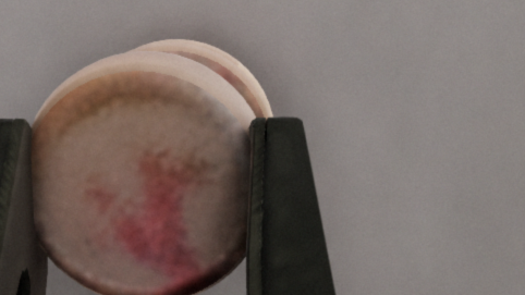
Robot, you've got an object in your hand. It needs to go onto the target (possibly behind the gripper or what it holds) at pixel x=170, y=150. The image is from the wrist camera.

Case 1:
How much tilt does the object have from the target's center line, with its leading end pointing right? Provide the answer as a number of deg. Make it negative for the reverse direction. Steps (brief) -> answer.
Leading end at [150, 163]
10 mm back along its center line: [140, 190]
If it were straight, that would be at [147, 176]
The difference has a component of 6.8 px left
At about 9.68 px/mm, that's 6.8 / 9.68 = 0.7 mm
Its tail end leans asin(0.7 / 10) = 4° that way, so its leading end points right
Answer: +4
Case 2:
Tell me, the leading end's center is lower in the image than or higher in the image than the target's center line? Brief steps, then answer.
Leading end at [150, 163], target at [170, 150]
Gap along the axis ≈ 19.8 mm
Pushed straight on, it lands at [155, 142]
Its miss has a component of 7.7 px up in the image
Scale that way ≈ 7.87 px/mm
Offset = 7.7 / 7.87 = 1.0 mm
Answer: higher
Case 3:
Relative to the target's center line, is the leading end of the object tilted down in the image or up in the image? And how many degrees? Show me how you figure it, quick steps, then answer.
Leading end at [150, 163]
10 mm back along its center line: [140, 190]
If it were straight, that would be at [147, 176]
The difference has a component of 14.4 px down in the image
At about 9.63 px/mm, that's 14.4 / 9.63 = 1.5 mm
Its tail end leans asin(1.5 / 10) = 9° that way, so its leading end points up in the image
Answer: up, 9°
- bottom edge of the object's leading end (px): [151, 274]
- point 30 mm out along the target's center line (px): [165, 186]
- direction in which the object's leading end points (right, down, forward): [0.17, -0.17, 0.97]
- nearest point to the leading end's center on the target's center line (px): [167, 172]
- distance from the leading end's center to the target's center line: 2.1 mm
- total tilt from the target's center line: 10°
